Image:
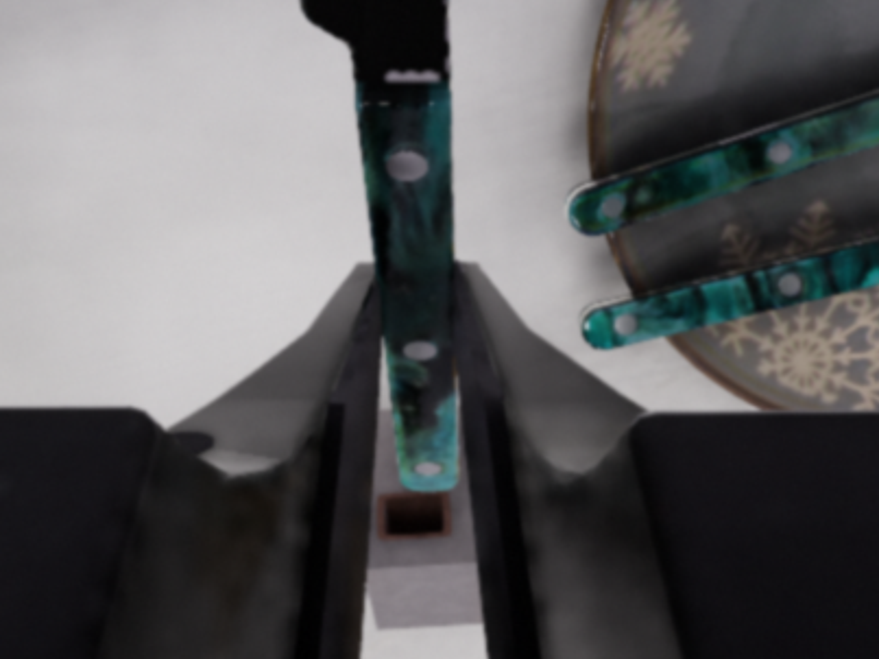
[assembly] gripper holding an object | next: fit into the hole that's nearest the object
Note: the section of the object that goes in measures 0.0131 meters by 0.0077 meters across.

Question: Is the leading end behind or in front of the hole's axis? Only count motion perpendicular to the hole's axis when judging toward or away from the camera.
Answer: In front

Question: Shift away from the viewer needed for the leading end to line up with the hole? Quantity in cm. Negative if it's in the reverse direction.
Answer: 0.19

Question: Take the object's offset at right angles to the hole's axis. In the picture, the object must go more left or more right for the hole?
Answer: More left

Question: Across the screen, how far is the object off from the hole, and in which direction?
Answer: 4.6 mm to the right

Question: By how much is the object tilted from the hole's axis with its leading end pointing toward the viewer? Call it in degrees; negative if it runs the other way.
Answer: -1
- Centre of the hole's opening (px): (413, 514)
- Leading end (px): (430, 477)
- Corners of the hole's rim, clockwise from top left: (383, 498), (442, 494), (444, 532), (384, 536)
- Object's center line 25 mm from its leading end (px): (426, 424)
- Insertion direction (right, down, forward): [0.05, 0.72, 0.70]
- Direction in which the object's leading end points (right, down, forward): [0.04, 0.71, 0.70]
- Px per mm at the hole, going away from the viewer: 4.0
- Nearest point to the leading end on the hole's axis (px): (409, 471)
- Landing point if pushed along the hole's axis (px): (433, 520)
